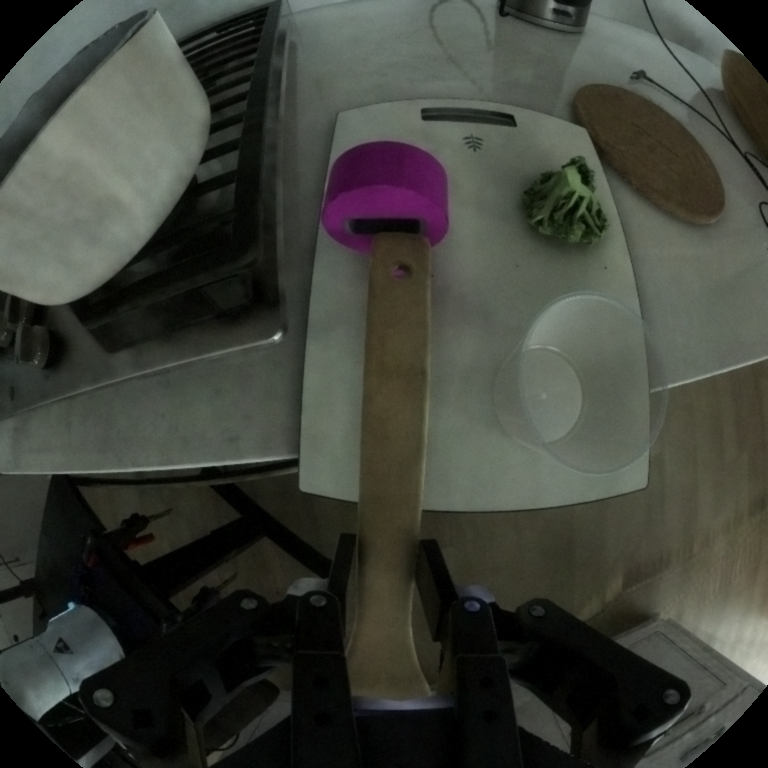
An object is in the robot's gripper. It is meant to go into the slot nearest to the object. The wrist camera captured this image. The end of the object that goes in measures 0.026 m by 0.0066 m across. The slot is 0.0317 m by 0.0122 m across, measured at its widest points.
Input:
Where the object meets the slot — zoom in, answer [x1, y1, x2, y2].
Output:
[220, 190, 510, 480]
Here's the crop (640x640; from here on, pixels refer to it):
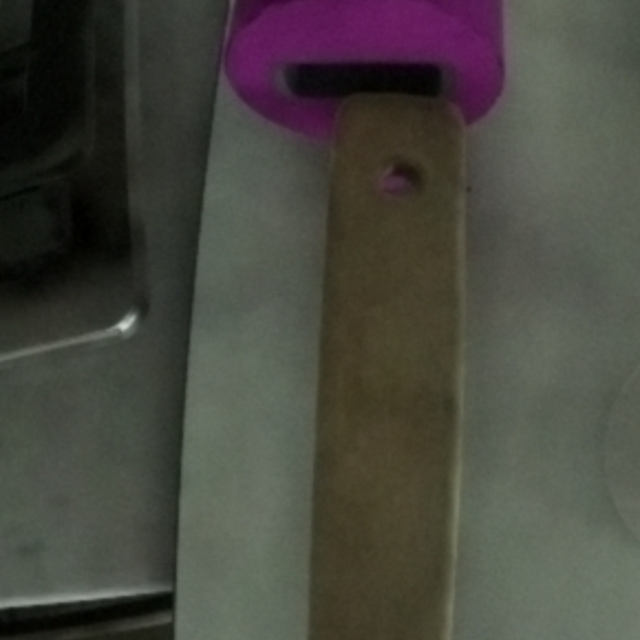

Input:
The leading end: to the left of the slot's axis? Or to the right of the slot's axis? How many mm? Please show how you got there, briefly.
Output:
Leading end at (401, 98), slot at (363, 80)
Gap along the axis ≈ 1.6 mm
Pushed straight in, it lands at (401, 92)
Its miss has a component of 39.1 px right
Scale that way ≈ 4.99 px/mm
Offset = 39.1 / 4.99 = 7.8 mm
Answer: right, 7.8 mm

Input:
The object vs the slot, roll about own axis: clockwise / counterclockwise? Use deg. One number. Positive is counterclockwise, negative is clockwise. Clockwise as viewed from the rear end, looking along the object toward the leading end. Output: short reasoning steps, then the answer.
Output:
Across its leading end, its midline runs from (347, 95) to (454, 103)
Matched to the slot, that would run from (347, 99) to (455, 99)
So it's rolled about 7° clockwise
Answer: -7

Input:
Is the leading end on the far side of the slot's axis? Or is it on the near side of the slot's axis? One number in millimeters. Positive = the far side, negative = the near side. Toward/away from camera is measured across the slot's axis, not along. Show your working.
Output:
Leading end at (401, 98), slot at (363, 80)
Gap along the axis ≈ 1.6 mm
Pushed straight in, it lands at (401, 92)
Its miss has a component of 8.9 px to the far side
Scale that way ≈ 2.65 px/mm
Offset = 8.9 / 2.65 = 3.4 mm
Answer: 3.4

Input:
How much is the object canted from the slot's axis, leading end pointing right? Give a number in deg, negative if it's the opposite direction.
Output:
-1
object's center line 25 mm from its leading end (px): (397, 208)
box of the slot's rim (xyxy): [279, 64, 443, 98]
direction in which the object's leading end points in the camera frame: [0.05, -0.99, 0.13]
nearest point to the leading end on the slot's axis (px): (362, 87)
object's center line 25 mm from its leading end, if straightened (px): (394, 208)
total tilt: 1°
